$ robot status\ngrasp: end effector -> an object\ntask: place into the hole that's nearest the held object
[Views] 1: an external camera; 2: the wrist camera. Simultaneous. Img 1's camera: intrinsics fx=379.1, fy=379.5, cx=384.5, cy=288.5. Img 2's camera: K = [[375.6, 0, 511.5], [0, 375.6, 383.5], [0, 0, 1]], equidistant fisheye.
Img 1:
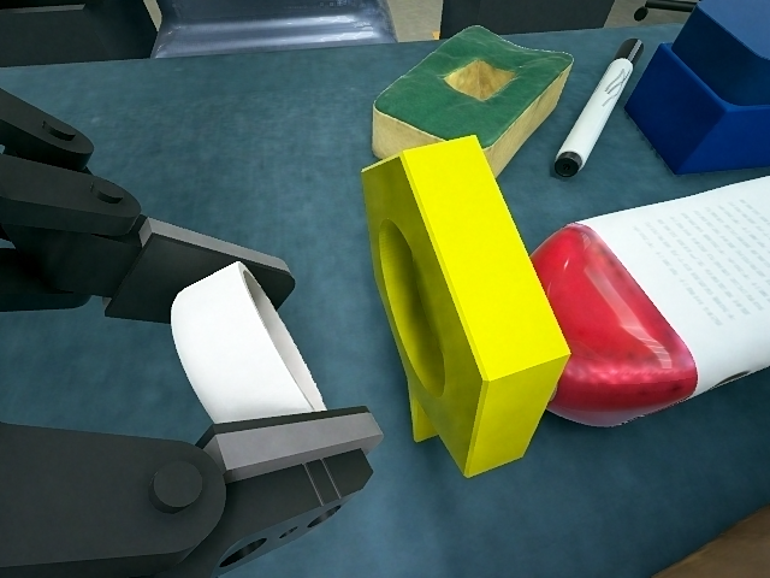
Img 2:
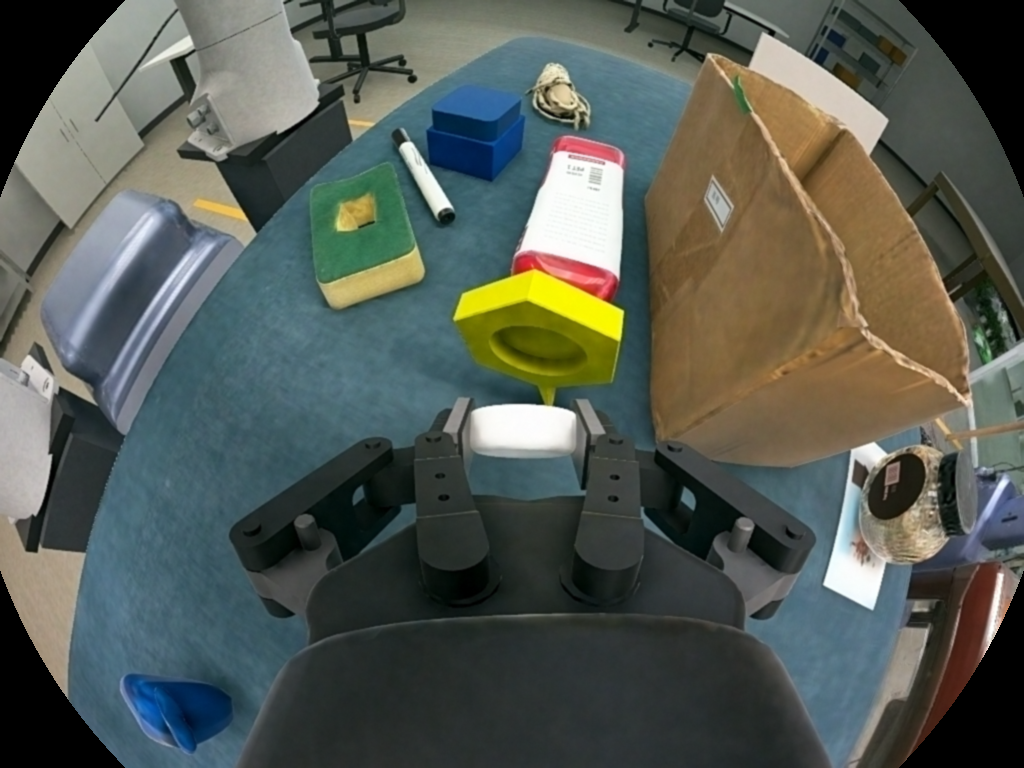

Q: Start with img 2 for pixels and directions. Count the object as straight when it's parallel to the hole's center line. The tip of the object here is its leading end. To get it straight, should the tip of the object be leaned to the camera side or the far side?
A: Lean it 5° to the far side.
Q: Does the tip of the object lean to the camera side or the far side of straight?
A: It leans to the camera side, by 5°.
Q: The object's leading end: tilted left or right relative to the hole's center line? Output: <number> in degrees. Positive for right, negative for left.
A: -12
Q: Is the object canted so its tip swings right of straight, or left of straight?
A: Left
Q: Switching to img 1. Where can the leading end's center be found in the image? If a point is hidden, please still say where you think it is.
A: [287, 344]
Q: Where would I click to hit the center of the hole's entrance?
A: [407, 308]
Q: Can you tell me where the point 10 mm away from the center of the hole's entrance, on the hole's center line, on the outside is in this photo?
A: [365, 320]
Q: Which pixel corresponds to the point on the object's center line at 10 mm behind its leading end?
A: [244, 367]
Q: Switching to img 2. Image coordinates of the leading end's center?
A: [523, 416]
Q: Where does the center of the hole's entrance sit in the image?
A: [537, 353]
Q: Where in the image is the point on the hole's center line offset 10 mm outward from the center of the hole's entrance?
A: [533, 374]
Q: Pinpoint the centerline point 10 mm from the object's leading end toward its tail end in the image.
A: [523, 441]
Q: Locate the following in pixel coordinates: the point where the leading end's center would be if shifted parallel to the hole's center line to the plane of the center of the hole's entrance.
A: [538, 353]
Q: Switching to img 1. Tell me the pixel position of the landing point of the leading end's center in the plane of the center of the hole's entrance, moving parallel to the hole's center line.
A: [407, 308]
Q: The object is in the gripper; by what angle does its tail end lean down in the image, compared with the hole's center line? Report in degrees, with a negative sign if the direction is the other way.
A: 13
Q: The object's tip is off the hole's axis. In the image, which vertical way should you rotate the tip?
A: Down
